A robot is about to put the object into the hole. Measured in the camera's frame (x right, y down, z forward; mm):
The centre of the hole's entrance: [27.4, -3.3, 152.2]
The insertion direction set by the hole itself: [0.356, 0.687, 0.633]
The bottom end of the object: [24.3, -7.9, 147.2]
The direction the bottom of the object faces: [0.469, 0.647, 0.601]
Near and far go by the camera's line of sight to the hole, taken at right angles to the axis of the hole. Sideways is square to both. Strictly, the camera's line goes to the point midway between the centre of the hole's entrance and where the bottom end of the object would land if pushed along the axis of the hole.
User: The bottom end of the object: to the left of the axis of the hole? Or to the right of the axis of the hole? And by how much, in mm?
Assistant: 1 mm left
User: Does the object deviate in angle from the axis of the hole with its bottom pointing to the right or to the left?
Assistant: right
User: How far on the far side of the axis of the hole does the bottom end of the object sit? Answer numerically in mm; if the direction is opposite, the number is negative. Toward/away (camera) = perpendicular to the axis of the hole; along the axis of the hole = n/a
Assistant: -1
